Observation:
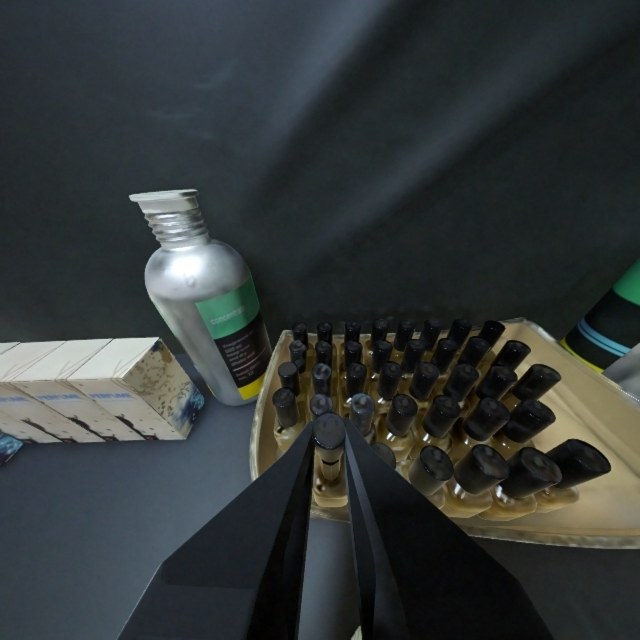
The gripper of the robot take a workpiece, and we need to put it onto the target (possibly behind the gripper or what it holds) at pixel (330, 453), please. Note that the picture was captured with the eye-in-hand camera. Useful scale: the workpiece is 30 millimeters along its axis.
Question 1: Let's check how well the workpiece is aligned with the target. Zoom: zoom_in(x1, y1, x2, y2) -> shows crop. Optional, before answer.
zoom_in(280, 370, 380, 470)
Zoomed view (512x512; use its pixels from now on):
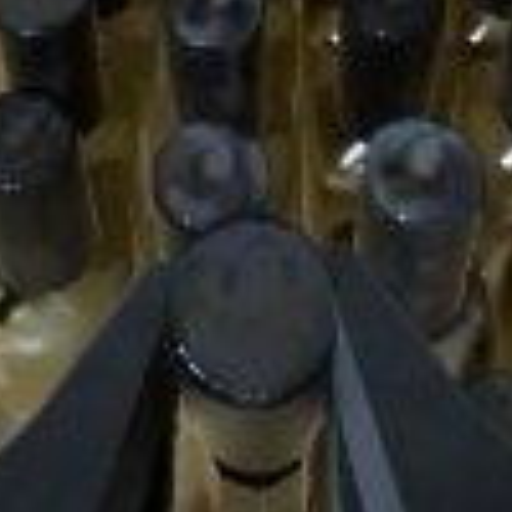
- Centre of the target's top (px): (256, 426)
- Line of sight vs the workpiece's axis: 12°
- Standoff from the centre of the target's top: 4 mm
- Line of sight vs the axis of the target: 19°
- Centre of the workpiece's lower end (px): (255, 386)
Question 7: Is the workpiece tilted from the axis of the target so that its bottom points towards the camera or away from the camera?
Away
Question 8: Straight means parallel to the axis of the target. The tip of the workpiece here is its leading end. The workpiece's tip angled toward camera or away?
away
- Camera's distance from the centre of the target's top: 13.3 cm
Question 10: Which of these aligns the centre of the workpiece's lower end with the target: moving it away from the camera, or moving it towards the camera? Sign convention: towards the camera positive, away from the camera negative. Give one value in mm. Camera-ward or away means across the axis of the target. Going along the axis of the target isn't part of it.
3
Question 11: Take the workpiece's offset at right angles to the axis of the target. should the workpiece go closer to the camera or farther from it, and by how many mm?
closer to the camera, 3 mm
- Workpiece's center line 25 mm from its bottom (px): (251, 317)
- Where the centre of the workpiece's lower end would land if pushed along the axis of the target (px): (256, 399)
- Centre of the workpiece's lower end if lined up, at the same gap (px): (255, 413)
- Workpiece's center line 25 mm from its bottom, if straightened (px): (251, 275)
